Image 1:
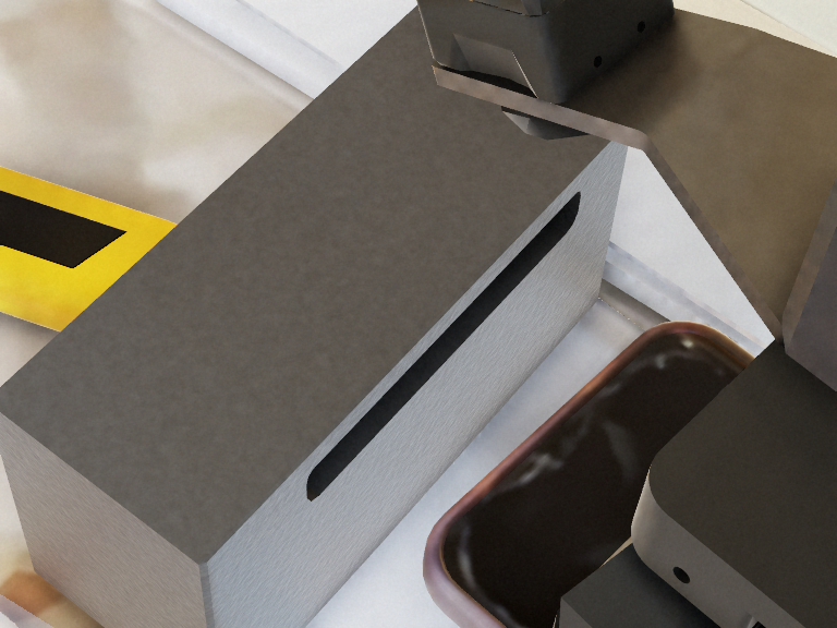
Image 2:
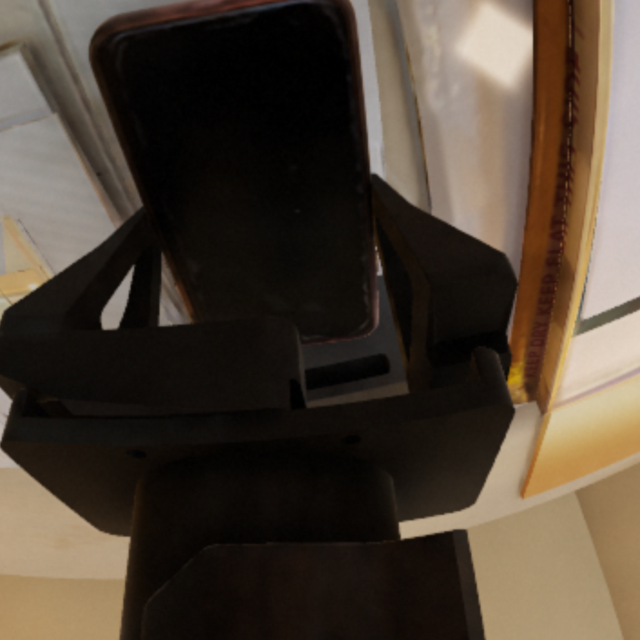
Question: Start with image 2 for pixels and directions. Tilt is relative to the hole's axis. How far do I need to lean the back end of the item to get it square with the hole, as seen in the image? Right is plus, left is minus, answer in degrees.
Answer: -5°
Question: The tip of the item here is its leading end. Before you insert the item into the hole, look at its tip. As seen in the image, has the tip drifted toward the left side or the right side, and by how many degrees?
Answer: The left side, 5 degrees
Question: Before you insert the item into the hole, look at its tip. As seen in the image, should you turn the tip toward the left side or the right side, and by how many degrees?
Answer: The right side, 5 degrees
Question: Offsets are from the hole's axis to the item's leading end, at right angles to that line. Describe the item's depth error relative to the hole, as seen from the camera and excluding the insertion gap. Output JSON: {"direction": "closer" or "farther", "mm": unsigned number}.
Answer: {"direction": "farther", "mm": 9}
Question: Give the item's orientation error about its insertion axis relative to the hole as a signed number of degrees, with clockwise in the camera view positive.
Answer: 3°
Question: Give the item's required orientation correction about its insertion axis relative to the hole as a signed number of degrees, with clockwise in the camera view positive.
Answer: -3°
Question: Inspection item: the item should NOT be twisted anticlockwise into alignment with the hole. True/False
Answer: False
